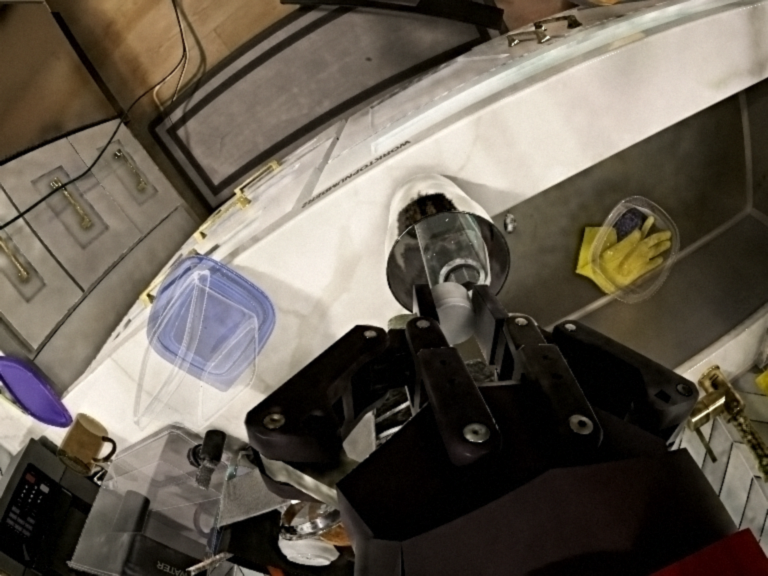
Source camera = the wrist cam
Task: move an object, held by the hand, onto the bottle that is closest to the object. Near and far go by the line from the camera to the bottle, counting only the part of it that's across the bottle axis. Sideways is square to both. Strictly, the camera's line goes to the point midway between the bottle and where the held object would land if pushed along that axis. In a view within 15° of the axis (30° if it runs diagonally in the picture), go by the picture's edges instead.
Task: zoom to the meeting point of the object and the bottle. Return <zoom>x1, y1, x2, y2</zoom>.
<zoom>410, 250, 540, 380</zoom>
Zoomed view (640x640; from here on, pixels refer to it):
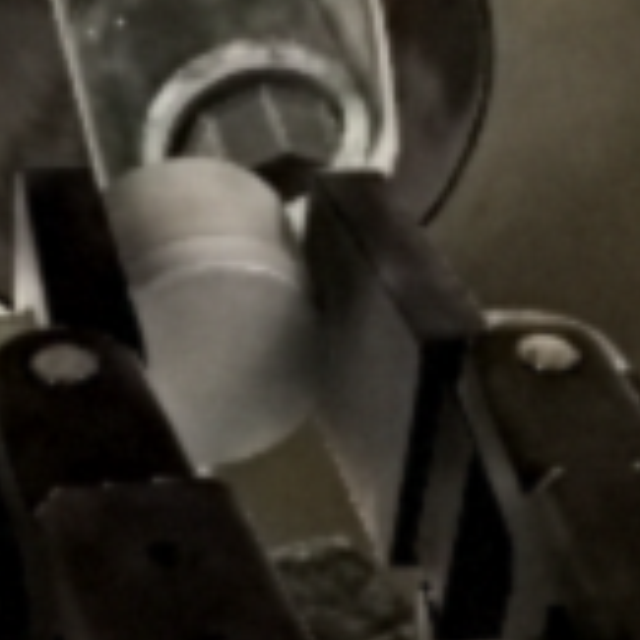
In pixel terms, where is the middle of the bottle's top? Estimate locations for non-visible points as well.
[284, 217]
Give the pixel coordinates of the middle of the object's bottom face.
[179, 255]
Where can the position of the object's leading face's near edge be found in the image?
[145, 162]
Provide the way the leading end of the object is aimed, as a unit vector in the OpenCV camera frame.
[-0.01, -0.53, 0.85]
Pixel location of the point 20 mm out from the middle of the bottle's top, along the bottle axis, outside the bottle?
[331, 342]
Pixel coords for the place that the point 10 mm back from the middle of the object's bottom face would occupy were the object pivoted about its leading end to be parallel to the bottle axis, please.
[196, 317]
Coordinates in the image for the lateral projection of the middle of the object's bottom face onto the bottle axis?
[287, 227]
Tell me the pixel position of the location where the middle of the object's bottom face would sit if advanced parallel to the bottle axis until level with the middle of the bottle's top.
[176, 246]
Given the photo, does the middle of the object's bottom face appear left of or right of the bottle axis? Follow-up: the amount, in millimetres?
11.1 mm left
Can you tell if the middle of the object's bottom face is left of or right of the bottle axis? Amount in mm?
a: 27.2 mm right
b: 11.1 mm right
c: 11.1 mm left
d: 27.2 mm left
c
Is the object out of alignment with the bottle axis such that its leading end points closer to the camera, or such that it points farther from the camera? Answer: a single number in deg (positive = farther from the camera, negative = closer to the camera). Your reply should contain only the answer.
2
